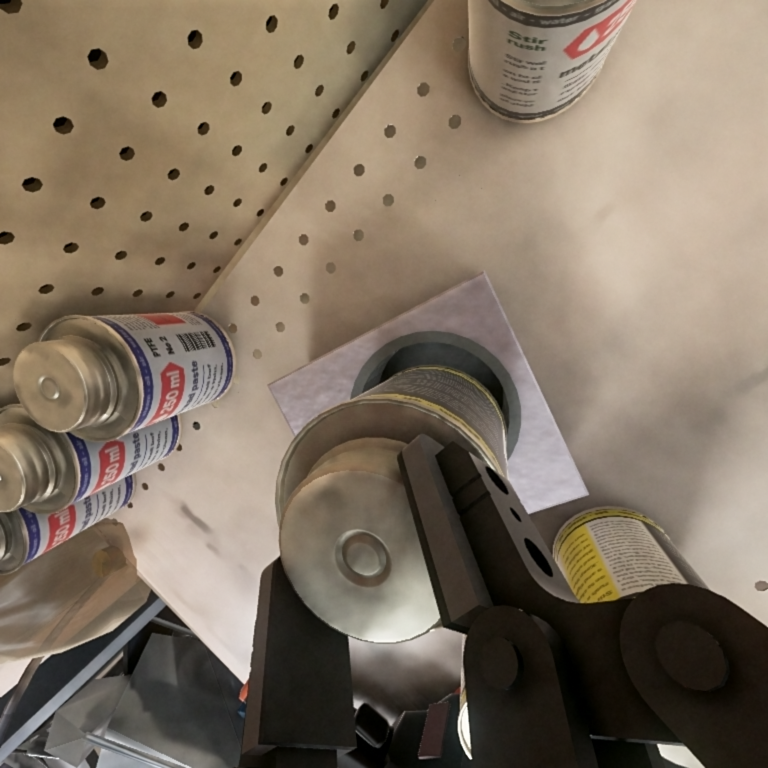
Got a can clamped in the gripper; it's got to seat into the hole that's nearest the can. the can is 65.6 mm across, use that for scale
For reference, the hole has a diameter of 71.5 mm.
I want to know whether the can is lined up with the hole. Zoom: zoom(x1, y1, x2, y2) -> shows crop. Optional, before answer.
zoom(220, 260, 640, 680)
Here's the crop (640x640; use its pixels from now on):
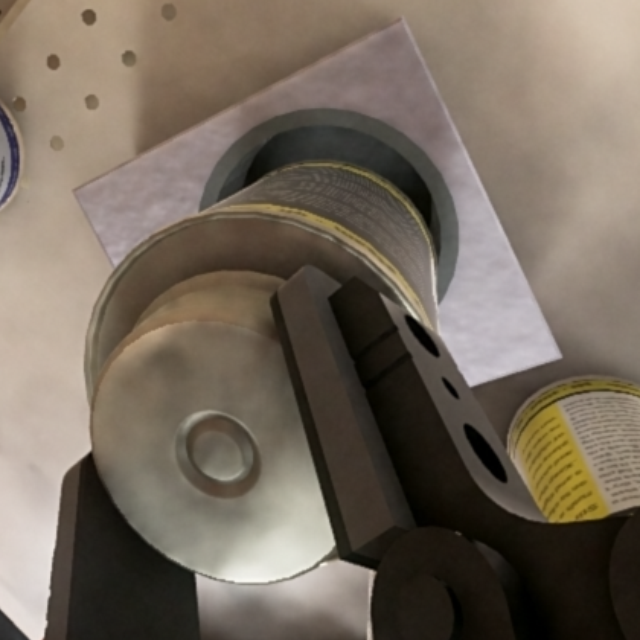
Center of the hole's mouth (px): [321, 239]
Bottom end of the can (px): [323, 267]
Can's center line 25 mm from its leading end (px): [308, 293]
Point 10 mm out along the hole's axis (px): [318, 248]
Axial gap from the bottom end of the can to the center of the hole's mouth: 8 mm
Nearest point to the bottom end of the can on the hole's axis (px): [318, 247]
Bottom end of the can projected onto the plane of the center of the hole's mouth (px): [326, 258]
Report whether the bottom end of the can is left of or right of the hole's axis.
Right
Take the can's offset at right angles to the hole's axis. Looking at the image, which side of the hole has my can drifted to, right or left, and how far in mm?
Right, 3 mm
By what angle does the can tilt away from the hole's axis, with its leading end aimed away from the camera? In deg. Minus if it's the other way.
2.0
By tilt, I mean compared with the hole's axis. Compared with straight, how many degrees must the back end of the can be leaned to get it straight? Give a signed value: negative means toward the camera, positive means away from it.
+2.0°
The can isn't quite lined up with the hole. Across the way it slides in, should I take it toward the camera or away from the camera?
toward
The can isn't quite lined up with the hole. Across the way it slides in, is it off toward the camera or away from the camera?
away
